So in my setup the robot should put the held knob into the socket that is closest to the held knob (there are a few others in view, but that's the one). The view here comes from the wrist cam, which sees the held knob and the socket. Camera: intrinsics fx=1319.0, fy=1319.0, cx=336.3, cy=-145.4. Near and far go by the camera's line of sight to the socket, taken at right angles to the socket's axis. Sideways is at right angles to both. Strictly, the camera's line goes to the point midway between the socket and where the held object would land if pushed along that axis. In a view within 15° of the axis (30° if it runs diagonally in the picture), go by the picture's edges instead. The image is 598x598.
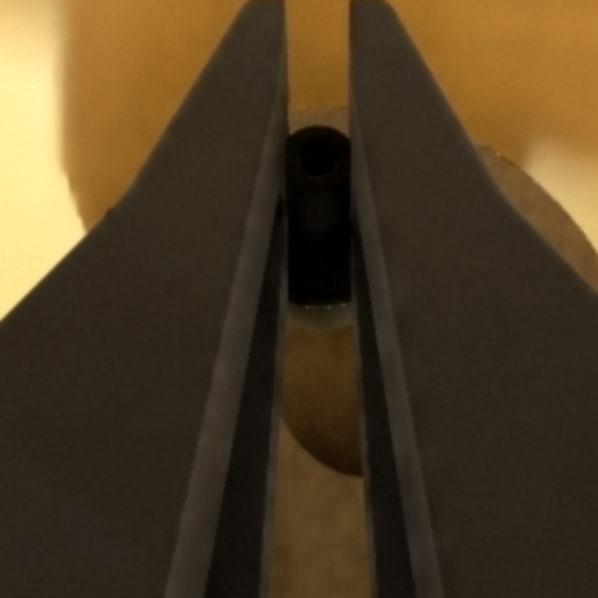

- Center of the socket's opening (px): [367, 375]
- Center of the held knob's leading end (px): [321, 279]
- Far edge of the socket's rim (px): [408, 293]
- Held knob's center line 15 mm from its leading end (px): [318, 195]
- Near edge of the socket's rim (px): [322, 464]
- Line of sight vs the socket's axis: 18.8°
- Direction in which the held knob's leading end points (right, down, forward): [0.01, 0.70, 0.72]
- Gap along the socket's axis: 22.7 mm
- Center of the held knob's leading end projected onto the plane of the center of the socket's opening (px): [289, 353]
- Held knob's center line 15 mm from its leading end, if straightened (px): [348, 217]
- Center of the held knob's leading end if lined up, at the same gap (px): [410, 304]

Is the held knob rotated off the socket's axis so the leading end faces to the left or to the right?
Right

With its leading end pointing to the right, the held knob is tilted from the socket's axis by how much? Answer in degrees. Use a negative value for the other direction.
+11.7

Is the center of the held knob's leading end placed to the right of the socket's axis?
No

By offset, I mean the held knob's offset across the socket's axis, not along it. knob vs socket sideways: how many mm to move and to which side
8.2 mm, right

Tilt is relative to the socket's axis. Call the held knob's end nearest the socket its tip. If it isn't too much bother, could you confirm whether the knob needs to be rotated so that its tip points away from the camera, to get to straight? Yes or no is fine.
Yes

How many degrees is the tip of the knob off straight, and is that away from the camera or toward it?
1.8°, toward the camera
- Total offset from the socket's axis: 8.5 mm
